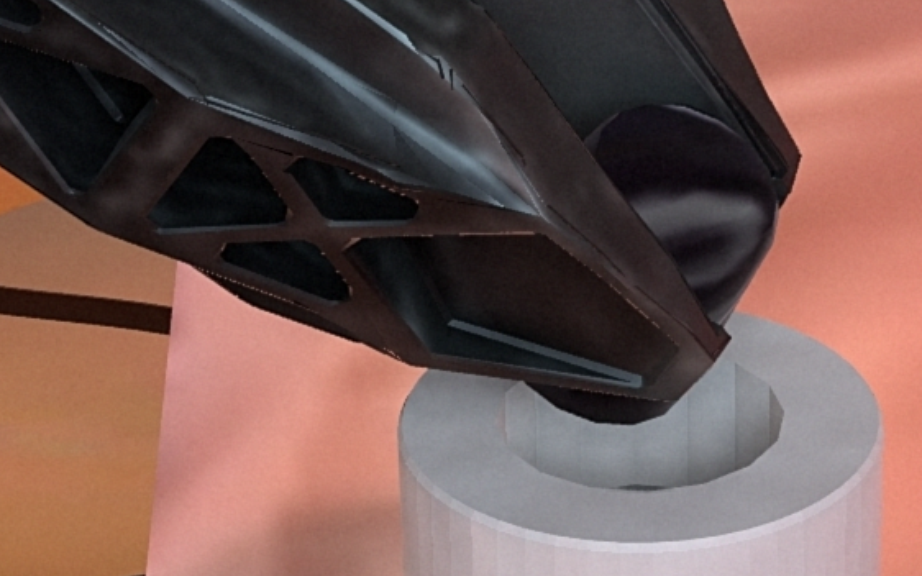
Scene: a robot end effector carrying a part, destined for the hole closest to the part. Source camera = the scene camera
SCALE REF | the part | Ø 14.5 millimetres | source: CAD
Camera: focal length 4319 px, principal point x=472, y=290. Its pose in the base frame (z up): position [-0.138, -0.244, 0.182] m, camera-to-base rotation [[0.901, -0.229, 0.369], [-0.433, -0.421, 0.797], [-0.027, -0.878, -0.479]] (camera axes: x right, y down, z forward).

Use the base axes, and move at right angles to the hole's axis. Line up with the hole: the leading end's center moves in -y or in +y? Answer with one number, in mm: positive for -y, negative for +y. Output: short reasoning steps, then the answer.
Move right ≈ 3.2 mm, along [0.89, -0.45, 0.00]
Move away from the camera ≈ -1.0 mm, along [0.45, 0.89, 0.00]
y: 3.2 × -0.45 + -1.0 × 0.89 = -2.3 mm
Answer: 2.3
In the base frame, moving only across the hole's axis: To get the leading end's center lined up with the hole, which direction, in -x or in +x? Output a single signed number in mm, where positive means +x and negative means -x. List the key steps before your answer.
Move right ≈ 3.2 mm, along [0.89, -0.45, 0.00]
Move away from the camera ≈ -1.0 mm, along [0.45, 0.89, 0.00]
x: 3.2 × 0.89 + -1.0 × 0.45 = 2.4 mm
Answer: 2.4
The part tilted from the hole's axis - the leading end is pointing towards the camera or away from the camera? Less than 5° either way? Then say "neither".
away
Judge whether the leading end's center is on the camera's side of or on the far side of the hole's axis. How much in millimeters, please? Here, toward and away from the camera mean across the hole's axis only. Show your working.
Leading end at x=594, y=343, hole at x=639, y=416
Gap along the axis ≈ 5.5 mm
Pushed straight in, it lands at x=595, y=410
Its miss has a component of 6.9 px away from the camera
Scale that way ≈ 7.0 px/mm
Offset = 6.9 / 7.0 = 1.0 mm
Answer: far side, 1.0 mm
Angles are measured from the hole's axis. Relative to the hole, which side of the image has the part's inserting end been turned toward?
Left
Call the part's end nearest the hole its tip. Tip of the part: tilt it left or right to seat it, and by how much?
Right by 21°
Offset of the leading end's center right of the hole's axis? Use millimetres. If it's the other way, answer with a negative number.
-3.2
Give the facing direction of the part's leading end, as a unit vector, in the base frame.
[-0.17, 0.45, -0.88]
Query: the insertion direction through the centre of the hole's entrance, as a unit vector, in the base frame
[0.00, 0.00, -1.00]
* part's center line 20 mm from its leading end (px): x=694, y=163
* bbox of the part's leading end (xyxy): [496, 264, 690, 424]
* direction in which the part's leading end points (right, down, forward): [-0.32, 0.62, 0.71]
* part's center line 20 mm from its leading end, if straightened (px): x=590, y=91
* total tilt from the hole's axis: 28°
